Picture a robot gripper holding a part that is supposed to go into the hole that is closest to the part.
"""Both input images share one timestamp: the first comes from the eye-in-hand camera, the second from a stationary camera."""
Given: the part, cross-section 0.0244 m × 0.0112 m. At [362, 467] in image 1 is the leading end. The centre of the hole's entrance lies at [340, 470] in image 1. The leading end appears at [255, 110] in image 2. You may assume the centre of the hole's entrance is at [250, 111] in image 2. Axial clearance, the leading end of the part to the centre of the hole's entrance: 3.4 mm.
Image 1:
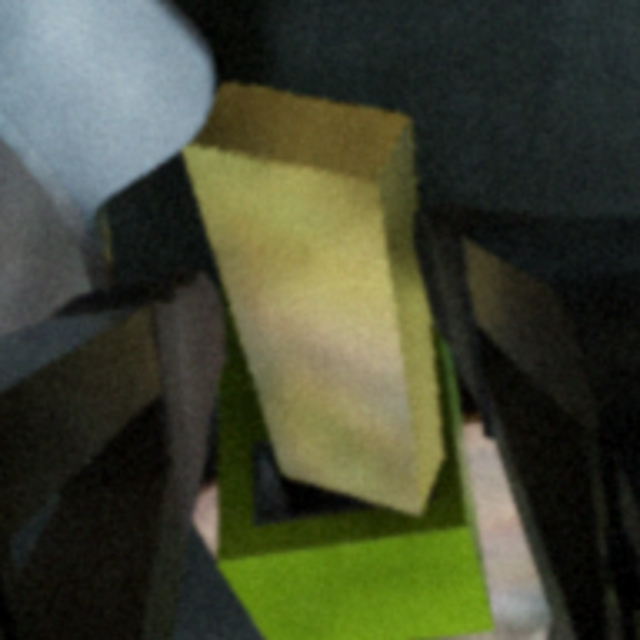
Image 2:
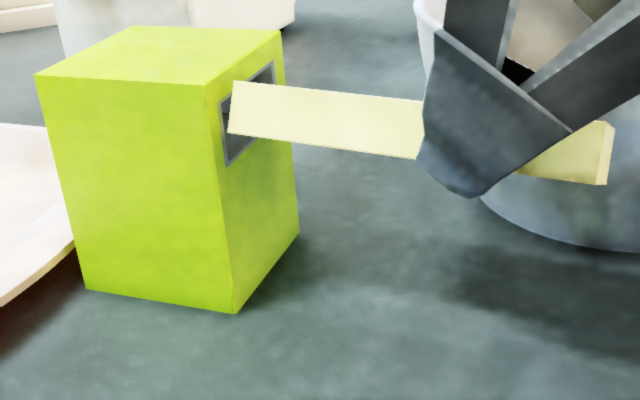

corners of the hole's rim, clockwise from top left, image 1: [261, 446], [416, 422], [425, 496], [262, 520]
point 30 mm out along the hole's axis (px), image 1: [301, 373]
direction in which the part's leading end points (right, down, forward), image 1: [0.13, 0.66, 0.74]
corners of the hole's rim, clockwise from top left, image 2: [220, 103], [271, 64], [276, 117], [228, 162]
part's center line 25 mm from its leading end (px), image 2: [356, 123]
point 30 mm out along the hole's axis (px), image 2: [372, 120]
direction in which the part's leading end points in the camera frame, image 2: [-0.90, -0.16, 0.40]
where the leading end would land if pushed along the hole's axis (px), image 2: [242, 109]
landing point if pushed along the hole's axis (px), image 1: [366, 477]
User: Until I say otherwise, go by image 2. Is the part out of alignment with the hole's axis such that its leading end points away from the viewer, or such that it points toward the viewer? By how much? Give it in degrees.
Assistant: 4 degrees away
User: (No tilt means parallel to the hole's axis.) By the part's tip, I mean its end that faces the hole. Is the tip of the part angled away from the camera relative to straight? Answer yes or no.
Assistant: yes
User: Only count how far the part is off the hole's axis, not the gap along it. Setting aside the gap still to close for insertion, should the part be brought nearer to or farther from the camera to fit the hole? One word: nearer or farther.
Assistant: farther
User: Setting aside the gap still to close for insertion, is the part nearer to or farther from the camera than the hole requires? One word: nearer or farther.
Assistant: nearer
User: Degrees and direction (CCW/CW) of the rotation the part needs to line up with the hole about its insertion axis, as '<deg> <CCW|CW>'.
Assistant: 25 CCW
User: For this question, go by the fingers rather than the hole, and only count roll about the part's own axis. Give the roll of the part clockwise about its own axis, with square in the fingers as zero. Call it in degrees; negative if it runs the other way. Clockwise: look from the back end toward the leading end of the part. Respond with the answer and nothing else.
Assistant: 28
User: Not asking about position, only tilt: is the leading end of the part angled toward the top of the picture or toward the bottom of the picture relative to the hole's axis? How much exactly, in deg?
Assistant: 3 degrees up
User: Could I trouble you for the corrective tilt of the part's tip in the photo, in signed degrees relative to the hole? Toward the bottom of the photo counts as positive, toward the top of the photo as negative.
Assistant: +3°
